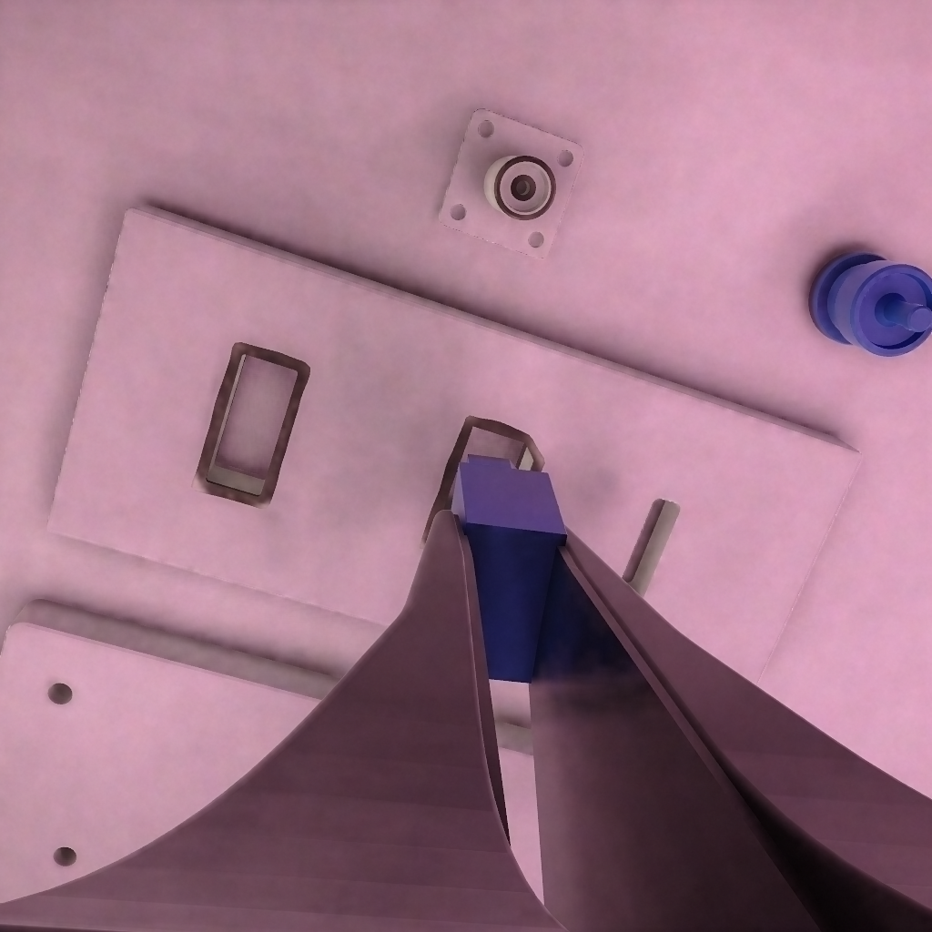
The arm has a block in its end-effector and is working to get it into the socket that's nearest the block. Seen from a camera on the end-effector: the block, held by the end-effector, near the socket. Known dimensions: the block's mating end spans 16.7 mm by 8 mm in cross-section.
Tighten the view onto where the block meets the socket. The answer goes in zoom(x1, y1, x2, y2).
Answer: zoom(350, 360, 630, 640)
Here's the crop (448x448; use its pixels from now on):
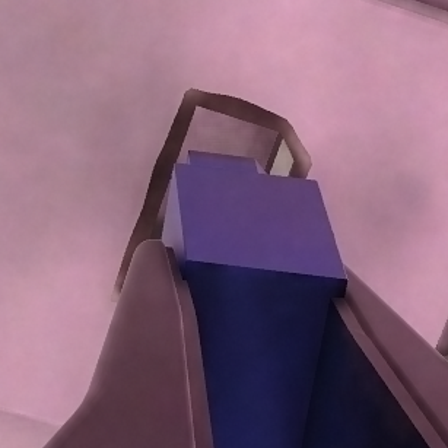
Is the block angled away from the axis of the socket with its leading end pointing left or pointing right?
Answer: right
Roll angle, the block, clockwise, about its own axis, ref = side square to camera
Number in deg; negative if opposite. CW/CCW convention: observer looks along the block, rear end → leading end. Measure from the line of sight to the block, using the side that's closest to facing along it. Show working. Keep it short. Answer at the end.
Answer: Across its leading end, its midline runs from (173,235) to (261,246)
Square to the camera, that would run from (173,248) to (261,233)
So it's rolled about 18° clockwise
So: 18
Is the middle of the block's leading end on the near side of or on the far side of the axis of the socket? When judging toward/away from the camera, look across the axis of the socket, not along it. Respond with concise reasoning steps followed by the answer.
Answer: Leading end at (217,240), socket at (216,215)
Gap along the axis ≈ 11.8 mm
Pushed straight in, it lands at (205,200)
Its miss has a component of 18.0 px to the near side
Scale that way ≈ 9.86 px/mm
Offset = 18.0 / 9.86 = 1.8 mm
So: near side
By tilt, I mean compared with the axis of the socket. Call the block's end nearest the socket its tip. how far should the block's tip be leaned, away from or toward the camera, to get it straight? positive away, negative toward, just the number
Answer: +6°
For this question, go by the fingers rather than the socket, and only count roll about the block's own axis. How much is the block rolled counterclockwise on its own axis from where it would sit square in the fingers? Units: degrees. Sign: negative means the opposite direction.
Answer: -1
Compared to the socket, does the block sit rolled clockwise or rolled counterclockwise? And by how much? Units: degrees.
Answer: counterclockwise, 11°
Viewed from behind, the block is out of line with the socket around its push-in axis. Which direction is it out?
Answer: Counterclockwise
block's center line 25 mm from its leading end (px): (241,386)
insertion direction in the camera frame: [-0.08, -0.29, 0.95]
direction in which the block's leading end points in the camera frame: [-0.05, -0.40, 0.92]
